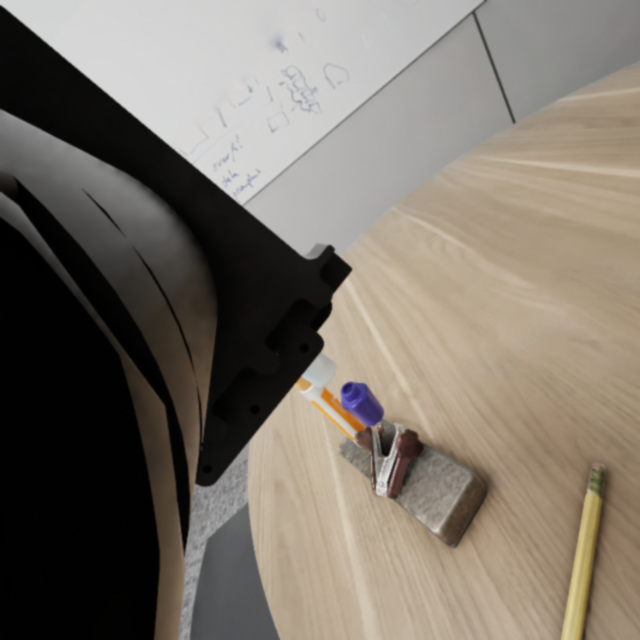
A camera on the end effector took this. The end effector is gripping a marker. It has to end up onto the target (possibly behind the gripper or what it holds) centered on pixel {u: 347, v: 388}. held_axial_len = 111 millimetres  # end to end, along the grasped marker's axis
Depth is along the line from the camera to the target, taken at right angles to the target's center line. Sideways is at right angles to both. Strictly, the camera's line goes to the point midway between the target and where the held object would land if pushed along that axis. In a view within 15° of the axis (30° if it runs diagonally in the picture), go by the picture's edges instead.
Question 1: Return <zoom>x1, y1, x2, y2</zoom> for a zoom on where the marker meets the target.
<zoom>280, 320, 380, 420</zoom>
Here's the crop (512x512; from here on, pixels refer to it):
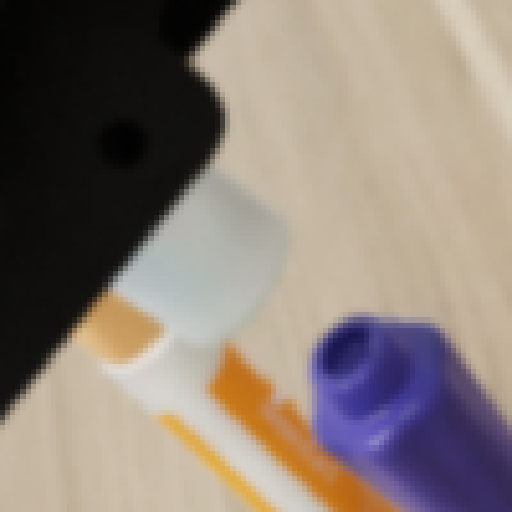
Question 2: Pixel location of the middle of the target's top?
[345, 350]
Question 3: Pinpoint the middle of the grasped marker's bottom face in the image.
[236, 276]
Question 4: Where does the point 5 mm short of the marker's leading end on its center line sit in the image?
[203, 254]
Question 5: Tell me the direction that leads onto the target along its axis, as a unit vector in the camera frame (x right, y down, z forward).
[0.59, 0.67, 0.45]
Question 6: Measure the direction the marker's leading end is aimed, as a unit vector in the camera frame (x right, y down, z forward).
[0.73, 0.56, 0.40]
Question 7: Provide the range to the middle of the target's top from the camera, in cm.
20.6 cm
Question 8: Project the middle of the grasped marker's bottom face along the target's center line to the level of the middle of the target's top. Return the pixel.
[322, 364]
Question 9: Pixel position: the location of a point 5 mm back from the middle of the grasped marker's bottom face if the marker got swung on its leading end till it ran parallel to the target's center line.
[209, 249]
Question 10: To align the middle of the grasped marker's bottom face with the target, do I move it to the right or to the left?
Right
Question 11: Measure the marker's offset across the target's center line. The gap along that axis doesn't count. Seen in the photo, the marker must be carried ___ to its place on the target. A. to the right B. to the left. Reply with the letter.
A
